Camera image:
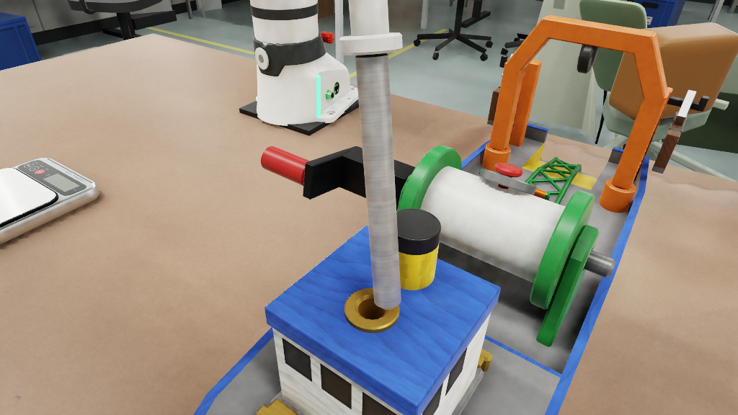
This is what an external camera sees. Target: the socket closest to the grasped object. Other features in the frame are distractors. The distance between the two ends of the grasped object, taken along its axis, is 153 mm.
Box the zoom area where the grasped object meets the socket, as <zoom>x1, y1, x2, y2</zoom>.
<zoom>320, 240, 460, 380</zoom>
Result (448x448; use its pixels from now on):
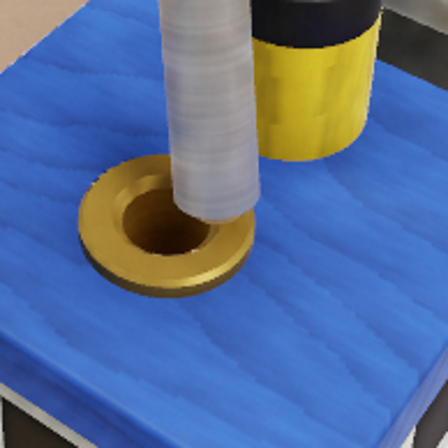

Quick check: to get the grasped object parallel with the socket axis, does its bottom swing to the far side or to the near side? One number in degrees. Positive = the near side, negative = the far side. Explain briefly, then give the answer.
If it were straight, the grasped object would be seen about 43° from end-on
It's seen about 56° from end-on
Its top leans 56 - 43 = 13° to the far side, so its bottom points to the near side
Answer: -13

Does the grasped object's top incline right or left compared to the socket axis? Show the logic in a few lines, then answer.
Bottom at [217, 210]
10 mm back along its center line: [211, 117]
If it were straight, that would be at [223, 132]
The difference has a component of 11.8 px left
At about 11.13 px/mm, that's 11.8 / 11.13 = 1.1 mm
Its top leans asin(1.1 / 10) = 6° that way, so its bottom points right
Answer: left

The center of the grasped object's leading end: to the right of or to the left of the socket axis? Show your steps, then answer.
Bottom at [217, 210], socket at [166, 214]
Gap along the axis ≈ 3.2 mm
Pushed straight in, it lands at [216, 234]
Its miss has a component of 50.6 px right
Scale that way ≈ 10.53 px/mm
Offset = 50.6 / 10.53 = 4.8 mm
Answer: right
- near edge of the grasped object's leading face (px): [216, 234]
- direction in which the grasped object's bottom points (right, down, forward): [0.07, 0.92, 0.37]
